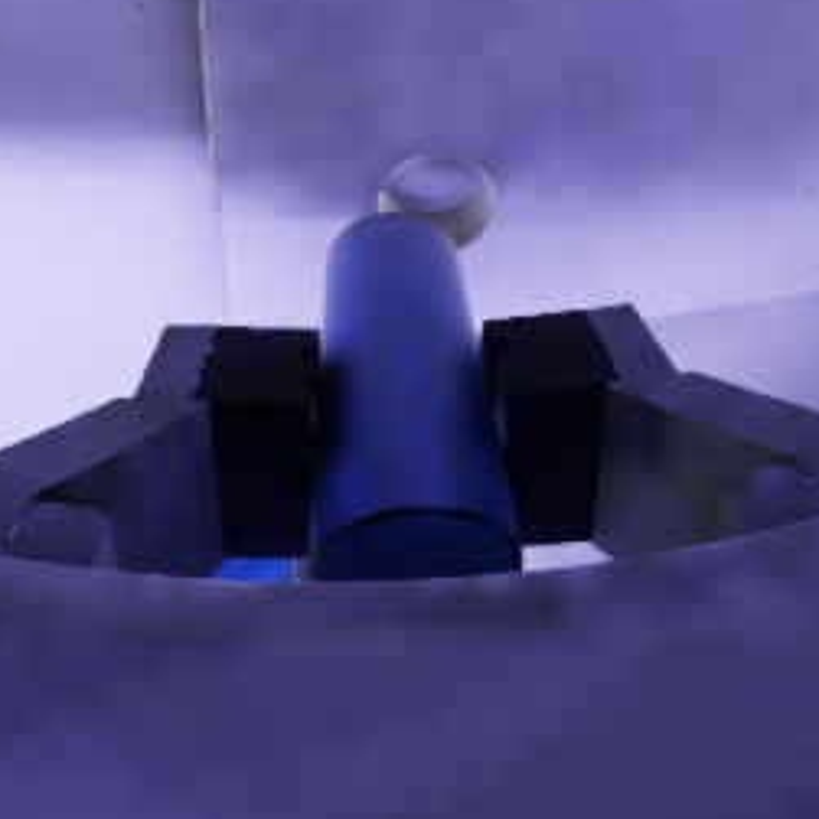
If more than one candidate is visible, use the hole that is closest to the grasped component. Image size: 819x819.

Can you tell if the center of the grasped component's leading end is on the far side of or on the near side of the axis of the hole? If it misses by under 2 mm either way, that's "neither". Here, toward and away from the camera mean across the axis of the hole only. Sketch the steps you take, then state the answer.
Leading end at [392, 268], hole at [436, 205]
Gap along the axis ≈ 22.6 mm
Pushed straight in, it lands at [387, 187]
Its miss has a component of 23.2 px to the near side
Scale that way ≈ 6.09 px/mm
Offset = 23.2 / 6.09 = 3.8 mm
=> near side

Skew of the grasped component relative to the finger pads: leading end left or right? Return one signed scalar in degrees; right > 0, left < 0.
0

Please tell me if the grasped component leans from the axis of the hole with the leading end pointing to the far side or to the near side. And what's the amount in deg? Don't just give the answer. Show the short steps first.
If it were straight, the grasped component would be seen about 31° from end-on
It's seen about 31° from end-on
Its rear end leans 31 - 31 = 0°
=> 0°
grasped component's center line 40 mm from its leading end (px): [407, 496]
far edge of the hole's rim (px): [441, 254]
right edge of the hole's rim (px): [495, 197]
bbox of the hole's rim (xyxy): [378, 153, 494, 254]
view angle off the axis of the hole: 28°
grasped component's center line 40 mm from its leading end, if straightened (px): [404, 499]
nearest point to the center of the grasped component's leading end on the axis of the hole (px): [450, 287]
